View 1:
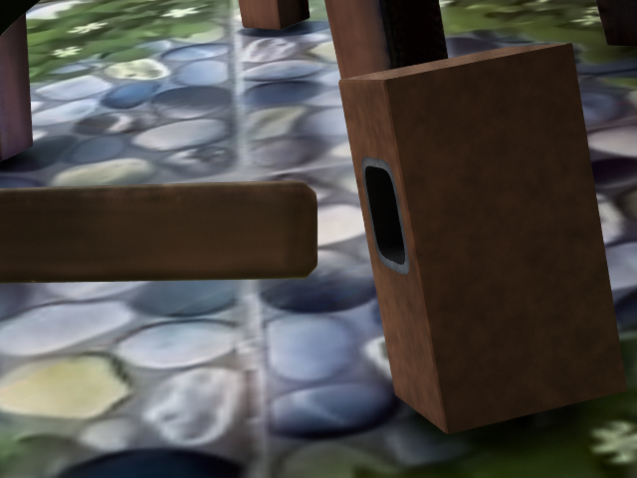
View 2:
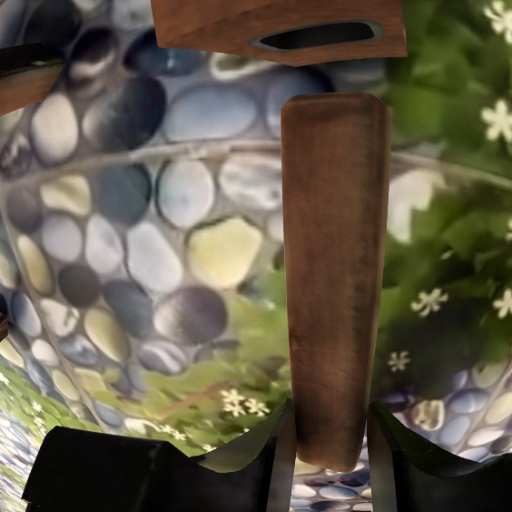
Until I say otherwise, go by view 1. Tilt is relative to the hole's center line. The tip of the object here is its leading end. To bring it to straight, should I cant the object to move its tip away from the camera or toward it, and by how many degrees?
Tip away from the camera, 3°
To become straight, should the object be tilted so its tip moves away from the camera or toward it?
It should be tilted so its tip moves away from the camera.
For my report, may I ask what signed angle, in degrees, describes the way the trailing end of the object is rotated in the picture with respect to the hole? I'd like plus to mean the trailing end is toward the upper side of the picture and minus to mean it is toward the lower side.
+11°
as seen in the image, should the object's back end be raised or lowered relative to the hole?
it should be lowered.
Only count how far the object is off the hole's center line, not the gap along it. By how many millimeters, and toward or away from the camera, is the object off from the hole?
3.5 mm toward the camera.
